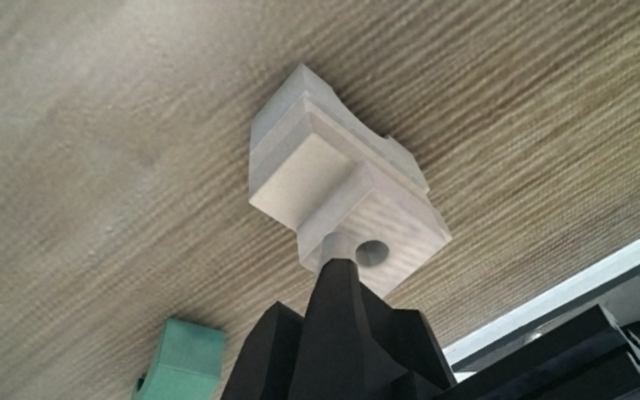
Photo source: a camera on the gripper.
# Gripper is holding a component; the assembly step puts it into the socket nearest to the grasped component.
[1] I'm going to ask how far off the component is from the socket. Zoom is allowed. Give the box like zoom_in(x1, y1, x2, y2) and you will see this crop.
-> zoom_in(210, 140, 410, 340)
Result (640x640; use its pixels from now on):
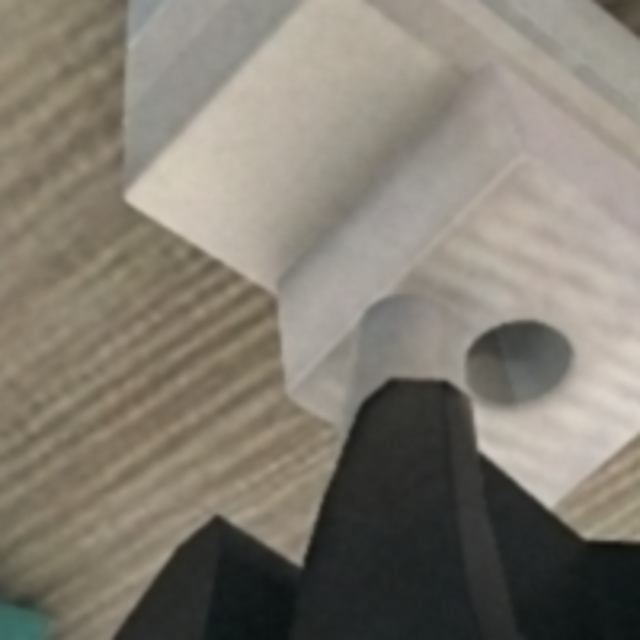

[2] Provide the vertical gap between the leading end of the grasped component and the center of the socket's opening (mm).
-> 2.0

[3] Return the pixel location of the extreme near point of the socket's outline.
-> (508,326)

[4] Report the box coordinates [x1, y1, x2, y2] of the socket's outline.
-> [462, 324, 573, 411]

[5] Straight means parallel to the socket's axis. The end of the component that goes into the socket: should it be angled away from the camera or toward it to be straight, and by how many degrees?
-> Toward the camera, 5.2°

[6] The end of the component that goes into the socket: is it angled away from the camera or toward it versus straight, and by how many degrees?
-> Away from the camera, 5.2°

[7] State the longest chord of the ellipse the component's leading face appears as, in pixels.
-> 112

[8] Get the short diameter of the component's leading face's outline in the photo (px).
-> 91

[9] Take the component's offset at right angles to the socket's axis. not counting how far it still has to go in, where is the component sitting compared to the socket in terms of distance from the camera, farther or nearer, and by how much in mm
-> nearer, 7.7 mm

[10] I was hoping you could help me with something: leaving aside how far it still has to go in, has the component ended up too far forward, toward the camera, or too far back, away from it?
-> forward

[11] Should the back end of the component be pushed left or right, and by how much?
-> Right, 9.7°

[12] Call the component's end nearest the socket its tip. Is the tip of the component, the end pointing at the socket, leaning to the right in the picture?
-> Yes

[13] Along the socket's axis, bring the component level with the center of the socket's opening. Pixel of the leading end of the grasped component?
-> (407,322)

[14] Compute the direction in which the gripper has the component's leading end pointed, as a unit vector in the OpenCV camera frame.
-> [0.09, -0.51, 0.86]

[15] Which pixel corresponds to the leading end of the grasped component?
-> (410,337)
